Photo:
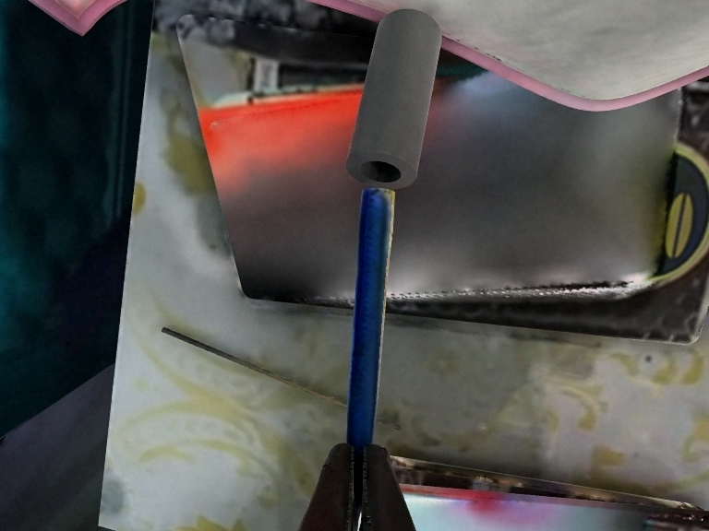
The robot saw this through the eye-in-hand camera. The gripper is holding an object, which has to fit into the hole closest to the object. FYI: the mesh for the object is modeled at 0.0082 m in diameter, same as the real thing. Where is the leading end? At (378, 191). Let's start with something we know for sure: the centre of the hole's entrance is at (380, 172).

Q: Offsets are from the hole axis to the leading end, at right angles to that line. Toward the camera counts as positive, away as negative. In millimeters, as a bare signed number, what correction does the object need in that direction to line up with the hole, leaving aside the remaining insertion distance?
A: 2

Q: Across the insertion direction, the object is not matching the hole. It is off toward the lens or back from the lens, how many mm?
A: Back from the lens, 2 mm.

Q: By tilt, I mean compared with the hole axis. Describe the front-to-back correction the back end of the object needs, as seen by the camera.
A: Leaning toward the camera

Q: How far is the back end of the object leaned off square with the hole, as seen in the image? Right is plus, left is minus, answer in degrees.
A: 7.3°

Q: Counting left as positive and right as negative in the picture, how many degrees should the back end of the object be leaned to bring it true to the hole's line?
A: 7.3°

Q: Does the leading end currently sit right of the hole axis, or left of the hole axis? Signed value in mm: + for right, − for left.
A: 0

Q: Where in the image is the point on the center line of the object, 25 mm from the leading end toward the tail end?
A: (370, 295)

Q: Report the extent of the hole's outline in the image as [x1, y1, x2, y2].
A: [360, 160, 401, 182]

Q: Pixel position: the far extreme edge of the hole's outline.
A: (378, 181)

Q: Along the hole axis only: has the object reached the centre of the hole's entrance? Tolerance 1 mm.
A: no

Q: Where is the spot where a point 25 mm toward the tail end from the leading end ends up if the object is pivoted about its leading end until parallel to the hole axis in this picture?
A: (357, 292)

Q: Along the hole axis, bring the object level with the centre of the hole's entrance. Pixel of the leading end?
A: (381, 176)
